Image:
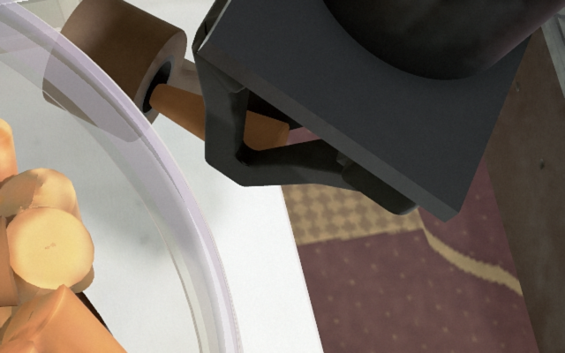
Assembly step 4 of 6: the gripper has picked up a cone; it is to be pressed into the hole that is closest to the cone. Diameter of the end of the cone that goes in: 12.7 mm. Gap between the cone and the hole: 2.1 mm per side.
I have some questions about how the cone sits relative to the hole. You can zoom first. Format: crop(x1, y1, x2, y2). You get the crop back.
crop(70, 0, 290, 220)
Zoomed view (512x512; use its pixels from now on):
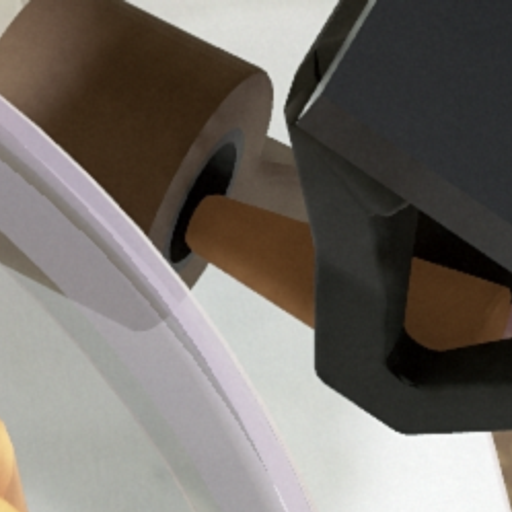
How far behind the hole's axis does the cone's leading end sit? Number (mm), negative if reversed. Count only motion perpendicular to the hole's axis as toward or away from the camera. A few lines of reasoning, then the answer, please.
Leading end at (196, 218), hole at (203, 202)
Gap along the axis ≈ 1.9 mm
Pushed straight in, it lands at (182, 212)
Its miss has a component of 14.2 px toward the viewer
Scale that way ≈ 2.03 px/mm
Offset = 14.2 / 2.03 = 7.0 mm
Answer: -7.0
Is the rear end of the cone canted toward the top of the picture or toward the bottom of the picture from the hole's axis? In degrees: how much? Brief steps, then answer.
Leading end at (196, 218)
30 mm back along its center line: (410, 319)
If it were straight, that would be at (408, 325)
The difference has a component of 5.9 px toward the top of the picture
At about 8.15 px/mm, that's 5.9 / 8.15 = 0.7 mm
Its rear end leans asin(0.7 / 30) = 1° that way, so its leading end points toward the bottom of the picture
Answer: 1 deg up
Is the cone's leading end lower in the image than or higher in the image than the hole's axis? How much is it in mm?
2.2 mm lower
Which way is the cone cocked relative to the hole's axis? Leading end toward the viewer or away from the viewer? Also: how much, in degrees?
1 deg away
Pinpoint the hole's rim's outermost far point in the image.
(218, 210)
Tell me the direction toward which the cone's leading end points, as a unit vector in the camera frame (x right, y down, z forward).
[-0.89, -0.42, 0.17]
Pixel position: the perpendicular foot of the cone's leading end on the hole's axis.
(216, 209)
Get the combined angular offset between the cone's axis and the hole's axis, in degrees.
2
